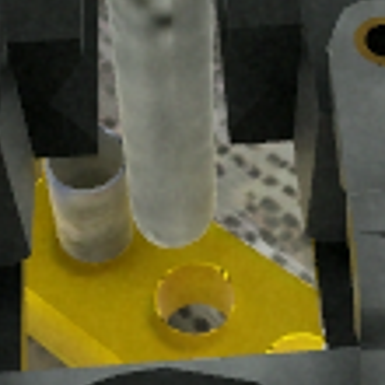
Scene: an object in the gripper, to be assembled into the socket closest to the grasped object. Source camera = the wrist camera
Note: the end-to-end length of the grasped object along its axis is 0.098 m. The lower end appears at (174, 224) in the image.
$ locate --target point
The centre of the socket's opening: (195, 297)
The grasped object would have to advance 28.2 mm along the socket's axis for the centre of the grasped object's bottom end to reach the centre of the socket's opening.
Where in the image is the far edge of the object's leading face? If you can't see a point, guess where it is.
(173, 197)
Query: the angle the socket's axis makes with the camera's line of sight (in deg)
28.5 degrees
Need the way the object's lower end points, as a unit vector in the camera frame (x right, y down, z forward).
[0.02, 0.78, 0.62]
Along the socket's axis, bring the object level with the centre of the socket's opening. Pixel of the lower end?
(179, 298)
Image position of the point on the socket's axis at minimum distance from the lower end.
(191, 223)
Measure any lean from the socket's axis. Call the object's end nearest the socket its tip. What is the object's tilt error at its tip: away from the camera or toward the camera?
The tip is off by 7.4° toward the camera.
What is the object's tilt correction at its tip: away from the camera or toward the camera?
The tip needs 7.4° away from the camera.
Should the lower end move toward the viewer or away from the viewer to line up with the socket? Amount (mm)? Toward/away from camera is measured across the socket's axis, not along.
0.0 mm
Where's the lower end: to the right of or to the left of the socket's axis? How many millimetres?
Left, 3.3 mm
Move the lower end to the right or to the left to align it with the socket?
Right
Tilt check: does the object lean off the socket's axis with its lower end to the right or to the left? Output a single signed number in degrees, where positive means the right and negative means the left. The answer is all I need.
0.1
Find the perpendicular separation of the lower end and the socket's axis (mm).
3.3 mm
